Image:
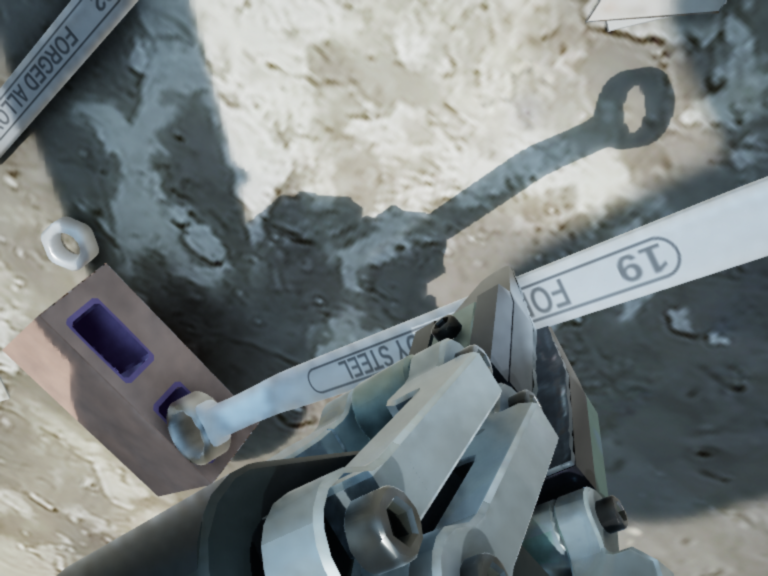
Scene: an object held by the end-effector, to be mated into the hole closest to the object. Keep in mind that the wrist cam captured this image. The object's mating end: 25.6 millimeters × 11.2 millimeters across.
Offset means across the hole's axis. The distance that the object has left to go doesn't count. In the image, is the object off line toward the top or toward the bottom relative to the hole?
Toward the bottom
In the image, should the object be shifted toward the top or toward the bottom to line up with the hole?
Toward the top
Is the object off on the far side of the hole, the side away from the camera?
No
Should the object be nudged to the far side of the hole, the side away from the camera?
Yes
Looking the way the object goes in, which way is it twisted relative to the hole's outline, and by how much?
Clockwise, 20°
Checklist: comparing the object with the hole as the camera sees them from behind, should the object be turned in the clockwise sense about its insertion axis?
No
